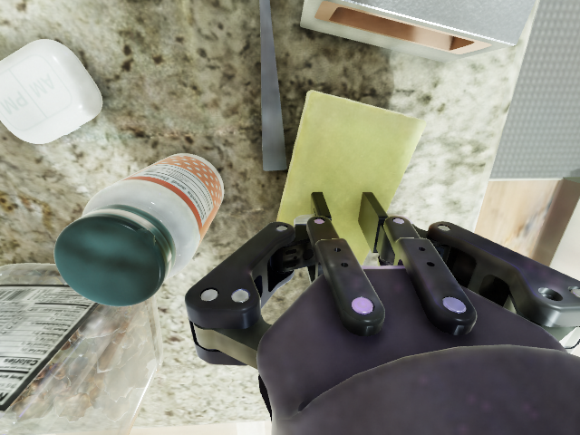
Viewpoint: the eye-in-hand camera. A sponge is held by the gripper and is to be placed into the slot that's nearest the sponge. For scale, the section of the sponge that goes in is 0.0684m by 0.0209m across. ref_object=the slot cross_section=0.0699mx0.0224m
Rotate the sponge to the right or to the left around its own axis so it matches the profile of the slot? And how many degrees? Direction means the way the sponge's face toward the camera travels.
Right, 1°

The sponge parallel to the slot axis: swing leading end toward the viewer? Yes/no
No

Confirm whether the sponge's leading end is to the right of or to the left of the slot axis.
Left

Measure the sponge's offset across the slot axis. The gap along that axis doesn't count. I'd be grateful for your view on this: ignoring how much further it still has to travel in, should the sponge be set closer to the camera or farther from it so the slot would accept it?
closer

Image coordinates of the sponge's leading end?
[367, 104]

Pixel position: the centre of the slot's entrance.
[399, 30]

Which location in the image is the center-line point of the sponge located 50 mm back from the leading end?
[339, 184]

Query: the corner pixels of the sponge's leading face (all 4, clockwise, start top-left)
[308, 88], [413, 115], [429, 121], [311, 90]

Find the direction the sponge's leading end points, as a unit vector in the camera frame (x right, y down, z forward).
[0.23, -0.86, -0.46]

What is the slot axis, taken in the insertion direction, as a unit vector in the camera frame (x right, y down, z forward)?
[0.19, -0.91, -0.37]

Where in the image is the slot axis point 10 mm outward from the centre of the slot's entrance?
[393, 53]

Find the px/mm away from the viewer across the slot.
0.7

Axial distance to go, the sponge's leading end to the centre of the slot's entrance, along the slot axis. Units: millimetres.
35.5 mm

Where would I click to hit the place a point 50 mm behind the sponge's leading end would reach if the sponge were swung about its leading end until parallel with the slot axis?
[343, 187]

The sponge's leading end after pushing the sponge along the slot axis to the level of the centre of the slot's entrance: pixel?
[387, 31]
